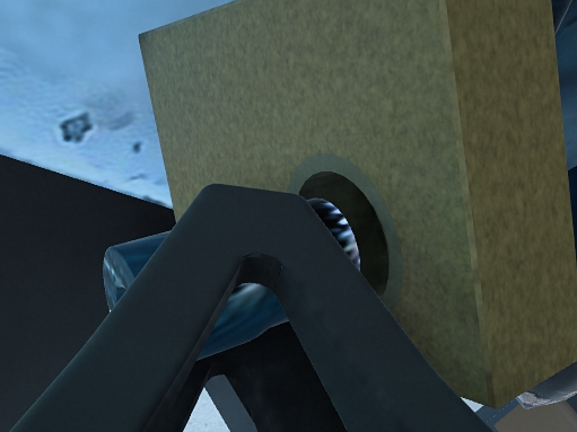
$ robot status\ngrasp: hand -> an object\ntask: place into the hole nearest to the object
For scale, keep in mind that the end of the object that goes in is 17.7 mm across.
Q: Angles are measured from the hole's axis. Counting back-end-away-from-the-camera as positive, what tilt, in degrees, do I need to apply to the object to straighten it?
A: -3 degrees

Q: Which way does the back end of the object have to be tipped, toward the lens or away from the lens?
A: Toward the lens

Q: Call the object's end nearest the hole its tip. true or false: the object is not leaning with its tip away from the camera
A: true
